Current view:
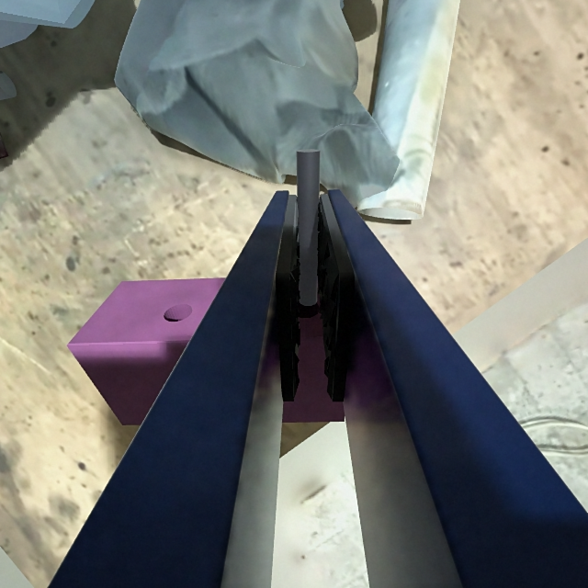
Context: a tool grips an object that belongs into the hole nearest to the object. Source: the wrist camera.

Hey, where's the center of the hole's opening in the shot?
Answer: [305, 308]
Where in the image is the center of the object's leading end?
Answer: [308, 301]
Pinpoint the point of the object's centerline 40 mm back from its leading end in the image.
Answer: [308, 171]
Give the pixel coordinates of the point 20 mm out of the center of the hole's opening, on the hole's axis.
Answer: [303, 253]
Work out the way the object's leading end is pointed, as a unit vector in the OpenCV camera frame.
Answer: [0.02, 0.85, 0.53]
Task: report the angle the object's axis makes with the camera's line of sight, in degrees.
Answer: 56.6 degrees
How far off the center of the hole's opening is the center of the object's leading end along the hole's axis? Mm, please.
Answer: 0.7 mm
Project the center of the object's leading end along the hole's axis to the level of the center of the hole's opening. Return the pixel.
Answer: [308, 302]
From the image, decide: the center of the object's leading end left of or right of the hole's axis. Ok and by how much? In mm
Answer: Right, 0.9 mm
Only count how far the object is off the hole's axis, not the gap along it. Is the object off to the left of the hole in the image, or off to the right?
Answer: It's off to the right.
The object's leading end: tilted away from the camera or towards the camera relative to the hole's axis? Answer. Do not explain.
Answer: Towards
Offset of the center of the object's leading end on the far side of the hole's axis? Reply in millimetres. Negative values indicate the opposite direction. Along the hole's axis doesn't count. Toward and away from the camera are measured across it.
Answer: 3.2
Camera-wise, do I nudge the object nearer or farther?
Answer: nearer
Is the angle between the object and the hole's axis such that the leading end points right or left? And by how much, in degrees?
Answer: Left, 1.4 degrees
